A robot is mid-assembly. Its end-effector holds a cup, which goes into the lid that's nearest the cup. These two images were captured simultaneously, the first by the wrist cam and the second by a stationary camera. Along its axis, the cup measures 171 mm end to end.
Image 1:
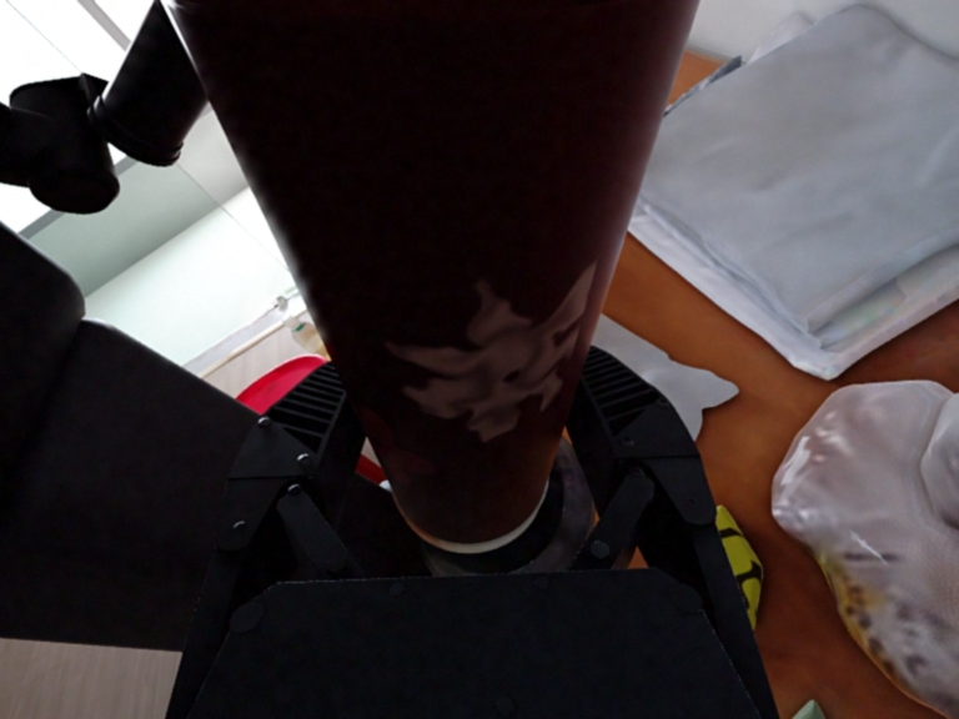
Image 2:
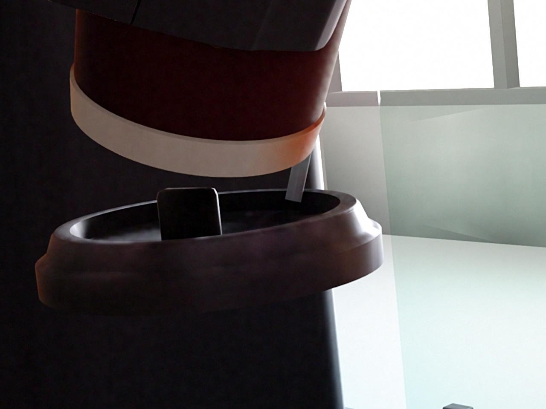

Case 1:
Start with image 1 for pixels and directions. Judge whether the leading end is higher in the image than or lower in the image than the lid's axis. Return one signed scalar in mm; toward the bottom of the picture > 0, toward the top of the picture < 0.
+0.4
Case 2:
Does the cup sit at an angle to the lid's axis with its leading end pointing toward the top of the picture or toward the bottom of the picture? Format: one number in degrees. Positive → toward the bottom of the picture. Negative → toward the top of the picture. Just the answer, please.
+7.4
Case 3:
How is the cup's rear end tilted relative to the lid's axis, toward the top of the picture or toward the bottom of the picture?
Up
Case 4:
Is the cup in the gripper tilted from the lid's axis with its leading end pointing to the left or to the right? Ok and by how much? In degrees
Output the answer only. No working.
22.6° left
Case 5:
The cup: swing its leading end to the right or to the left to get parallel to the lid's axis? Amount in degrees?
22.6° right
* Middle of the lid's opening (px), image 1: [491, 496]
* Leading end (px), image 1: [470, 479]
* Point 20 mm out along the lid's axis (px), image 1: [474, 481]
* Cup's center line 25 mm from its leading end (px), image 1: [468, 447]
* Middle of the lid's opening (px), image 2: [205, 214]
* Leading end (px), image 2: [193, 123]
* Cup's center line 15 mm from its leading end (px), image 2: [202, 70]
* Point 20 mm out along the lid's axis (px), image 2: [197, 138]
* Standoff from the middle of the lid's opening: 24.2 mm
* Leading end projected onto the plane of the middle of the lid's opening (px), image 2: [204, 214]
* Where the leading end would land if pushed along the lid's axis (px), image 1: [491, 497]
